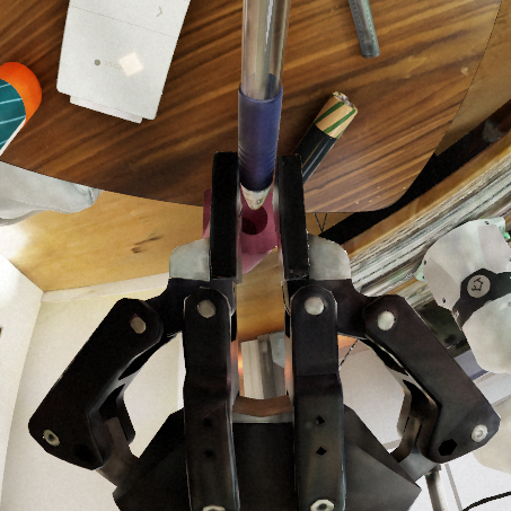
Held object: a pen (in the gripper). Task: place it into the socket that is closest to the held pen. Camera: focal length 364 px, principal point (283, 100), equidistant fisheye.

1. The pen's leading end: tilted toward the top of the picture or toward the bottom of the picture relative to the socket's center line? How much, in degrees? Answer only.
down, 6°
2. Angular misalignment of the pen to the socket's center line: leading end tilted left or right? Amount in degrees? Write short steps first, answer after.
Leading end at (254, 205)
50 mm back along its center line: (259, 107)
If it were straight, that would be at (303, 128)
The difference has a component of 43.0 px left
At about 3.93 px/mm, that's 43.0 / 3.93 = 10.9 mm
Its rear end leans asin(10.9 / 50) = 13° that way, so its leading end points right
So: right, 13°
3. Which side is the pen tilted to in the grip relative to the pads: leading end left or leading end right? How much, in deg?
left, 2°
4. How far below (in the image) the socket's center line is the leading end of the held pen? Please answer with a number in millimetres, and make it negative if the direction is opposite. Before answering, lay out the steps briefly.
Leading end at (254, 205), socket at (251, 217)
Gap along the axis ≈ 4.0 mm
Pushed straight in, it lands at (252, 209)
Its miss has a component of 8.5 px toward the top of the picture
Scale that way ≈ 2.51 px/mm
Offset = 8.5 / 2.51 = 3.4 mm
So: -3.4
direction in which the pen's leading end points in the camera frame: [-0.08, 0.71, 0.70]
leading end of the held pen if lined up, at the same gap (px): (254, 214)
